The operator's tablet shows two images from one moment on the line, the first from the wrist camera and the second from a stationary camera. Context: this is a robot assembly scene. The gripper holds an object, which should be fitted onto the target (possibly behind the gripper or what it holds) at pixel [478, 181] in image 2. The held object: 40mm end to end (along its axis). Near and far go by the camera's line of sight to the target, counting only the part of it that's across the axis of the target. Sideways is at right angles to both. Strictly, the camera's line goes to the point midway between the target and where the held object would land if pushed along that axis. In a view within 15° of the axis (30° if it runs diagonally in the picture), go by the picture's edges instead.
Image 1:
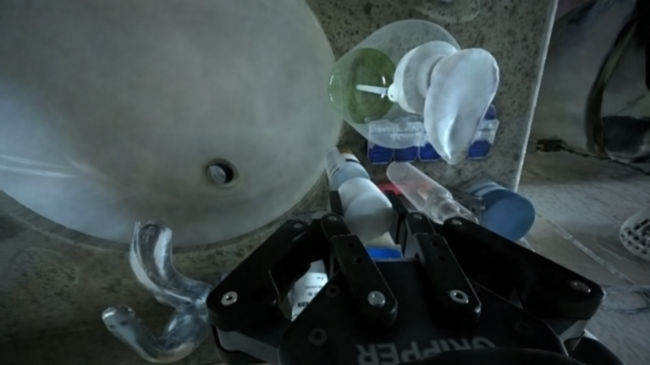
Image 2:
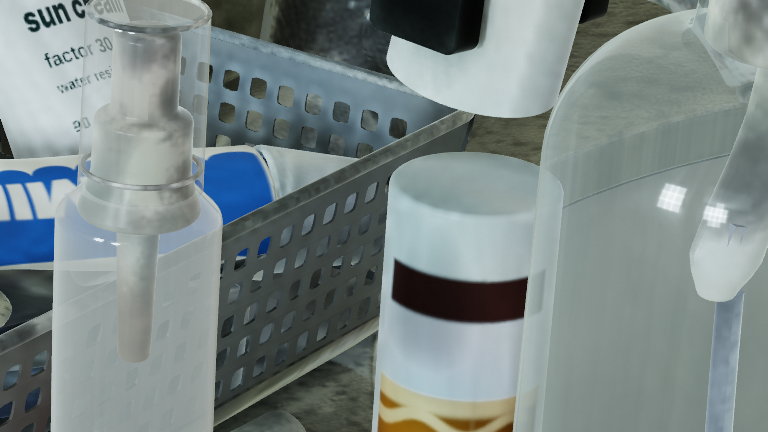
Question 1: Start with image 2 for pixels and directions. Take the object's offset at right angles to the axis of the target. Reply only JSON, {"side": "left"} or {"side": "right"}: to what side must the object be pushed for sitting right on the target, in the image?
{"side": "right"}
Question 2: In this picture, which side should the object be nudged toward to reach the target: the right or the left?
It should be nudged toward the right.
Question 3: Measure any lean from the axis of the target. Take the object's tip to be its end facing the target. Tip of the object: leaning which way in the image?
Left
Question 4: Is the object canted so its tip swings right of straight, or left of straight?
Left
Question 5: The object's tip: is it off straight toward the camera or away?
Away, by 3°.
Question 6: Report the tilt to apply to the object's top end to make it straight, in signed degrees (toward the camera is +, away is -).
-3°
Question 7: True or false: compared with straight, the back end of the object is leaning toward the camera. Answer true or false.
true
